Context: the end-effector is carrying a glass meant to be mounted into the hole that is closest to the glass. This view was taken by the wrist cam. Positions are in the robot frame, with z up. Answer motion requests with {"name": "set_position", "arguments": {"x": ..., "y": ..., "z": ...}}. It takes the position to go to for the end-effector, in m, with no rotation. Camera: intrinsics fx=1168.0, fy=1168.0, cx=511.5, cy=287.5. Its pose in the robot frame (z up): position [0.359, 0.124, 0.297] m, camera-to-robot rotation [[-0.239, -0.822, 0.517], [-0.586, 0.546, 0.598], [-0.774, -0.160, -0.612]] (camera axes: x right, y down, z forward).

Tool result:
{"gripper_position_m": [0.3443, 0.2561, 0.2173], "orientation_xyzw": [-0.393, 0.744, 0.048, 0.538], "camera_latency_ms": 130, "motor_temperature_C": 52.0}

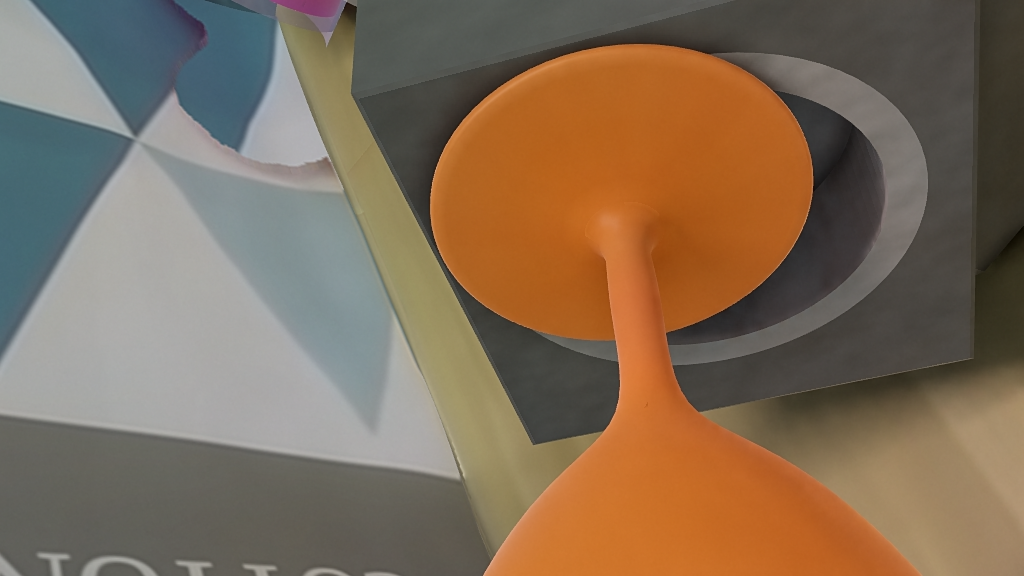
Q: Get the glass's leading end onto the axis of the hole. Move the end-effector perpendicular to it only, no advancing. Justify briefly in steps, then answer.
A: Now at [0.3443, 0.2561, 0.2173]
Move by [-0.0053, -0.0007, -0.0211]
x: 0.3443 - 0.0053 = 0.3390
y: 0.2561 - 0.0007 = 0.2554
z: 0.2173 - 0.0211 = 0.1962
=> {"name": "set_position", "arguments": {"x": 0.3390, "y": 0.2554, "z": 0.1962}}
